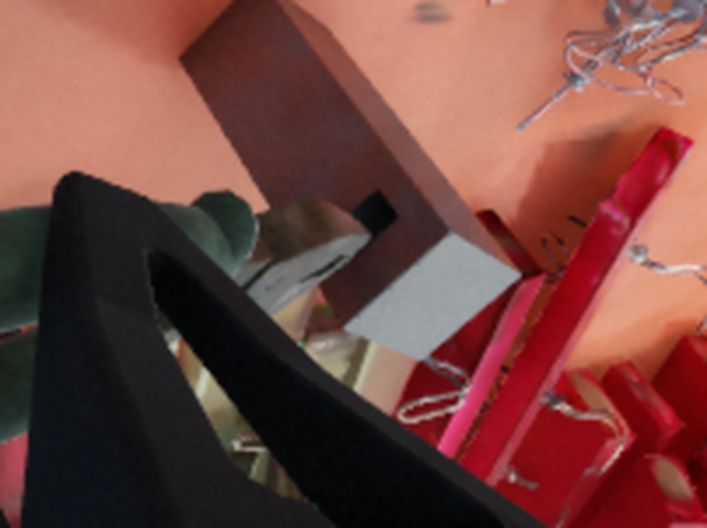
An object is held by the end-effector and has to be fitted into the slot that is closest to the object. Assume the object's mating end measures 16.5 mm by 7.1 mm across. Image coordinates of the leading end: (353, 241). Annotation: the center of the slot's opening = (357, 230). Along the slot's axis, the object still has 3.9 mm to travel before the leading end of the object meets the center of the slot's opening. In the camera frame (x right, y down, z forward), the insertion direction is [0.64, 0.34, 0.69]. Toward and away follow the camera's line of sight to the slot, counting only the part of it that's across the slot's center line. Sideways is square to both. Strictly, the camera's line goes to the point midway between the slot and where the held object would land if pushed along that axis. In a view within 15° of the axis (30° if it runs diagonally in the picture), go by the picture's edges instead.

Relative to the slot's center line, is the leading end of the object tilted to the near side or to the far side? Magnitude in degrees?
Far side, 17°

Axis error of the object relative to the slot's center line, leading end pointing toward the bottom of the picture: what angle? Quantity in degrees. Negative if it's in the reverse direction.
-17

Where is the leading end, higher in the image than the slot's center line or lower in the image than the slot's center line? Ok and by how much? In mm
Lower, 2.4 mm

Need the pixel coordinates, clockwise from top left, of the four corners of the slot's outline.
(317, 243), (378, 187), (399, 217), (336, 273)

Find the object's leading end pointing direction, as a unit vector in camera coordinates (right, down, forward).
[0.55, -0.05, 0.83]

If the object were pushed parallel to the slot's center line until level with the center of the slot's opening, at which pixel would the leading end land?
(363, 246)

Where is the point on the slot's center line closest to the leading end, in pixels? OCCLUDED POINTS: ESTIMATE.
(347, 225)

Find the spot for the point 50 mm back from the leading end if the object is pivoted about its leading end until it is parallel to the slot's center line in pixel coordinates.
(208, 164)
